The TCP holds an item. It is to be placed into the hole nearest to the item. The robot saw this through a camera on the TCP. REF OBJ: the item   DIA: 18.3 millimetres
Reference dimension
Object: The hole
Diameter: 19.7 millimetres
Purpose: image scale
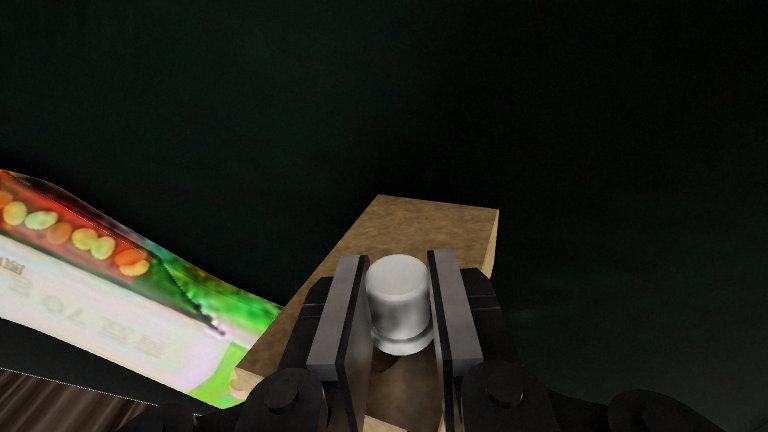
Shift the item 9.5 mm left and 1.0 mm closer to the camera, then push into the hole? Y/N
No. Swing the item's rear end 3° farther from the camera, pivoting on its leading end. Then make that move, and slide it straight in.
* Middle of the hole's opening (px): (367, 342)
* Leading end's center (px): (401, 325)
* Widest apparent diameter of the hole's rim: 75 px
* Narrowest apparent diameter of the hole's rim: 60 px
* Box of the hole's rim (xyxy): [330, 314, 404, 375]
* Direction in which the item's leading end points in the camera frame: [0.09, 0.81, 0.58]
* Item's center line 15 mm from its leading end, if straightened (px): (398, 283)
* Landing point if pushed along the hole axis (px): (402, 334)
